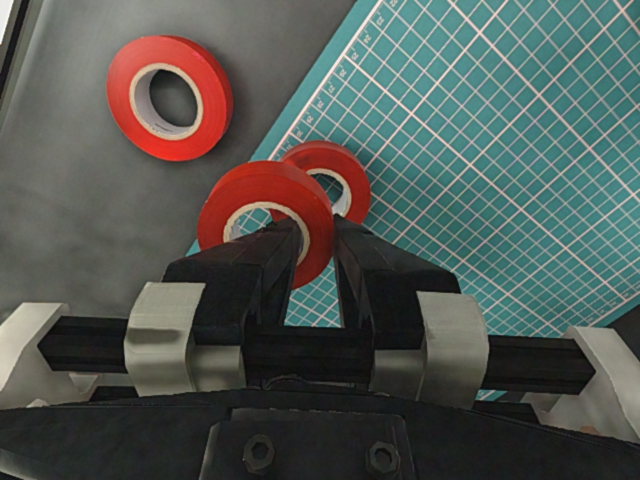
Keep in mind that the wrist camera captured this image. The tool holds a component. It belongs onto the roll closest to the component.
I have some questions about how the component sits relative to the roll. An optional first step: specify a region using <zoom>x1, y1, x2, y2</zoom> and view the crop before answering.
<zoom>100, 0, 430, 330</zoom>
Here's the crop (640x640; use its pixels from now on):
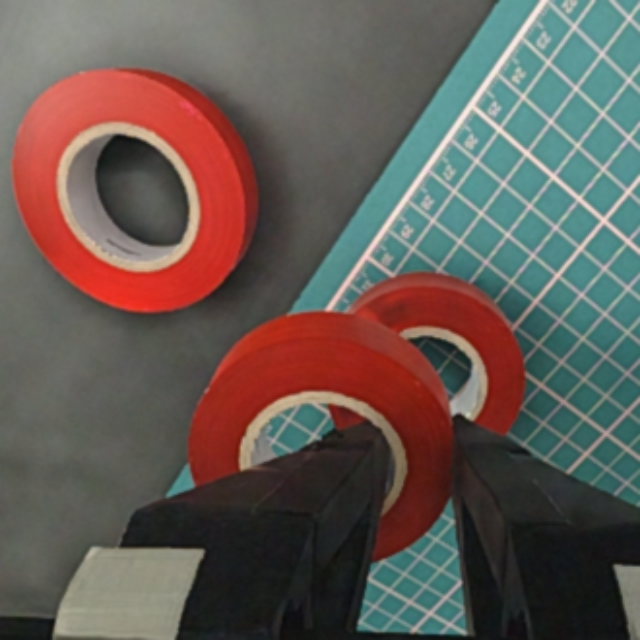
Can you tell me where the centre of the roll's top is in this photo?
[424, 388]
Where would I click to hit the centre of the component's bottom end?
[331, 428]
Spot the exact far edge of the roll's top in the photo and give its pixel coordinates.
[414, 475]
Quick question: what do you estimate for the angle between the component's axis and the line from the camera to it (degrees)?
28 deg
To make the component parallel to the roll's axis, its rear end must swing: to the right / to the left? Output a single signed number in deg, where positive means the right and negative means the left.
-1
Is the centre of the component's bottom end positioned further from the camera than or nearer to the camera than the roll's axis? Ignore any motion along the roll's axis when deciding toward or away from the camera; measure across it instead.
nearer
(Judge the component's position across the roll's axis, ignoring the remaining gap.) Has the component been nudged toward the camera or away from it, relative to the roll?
Toward it
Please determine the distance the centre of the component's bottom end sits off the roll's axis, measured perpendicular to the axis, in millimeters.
24.4 mm
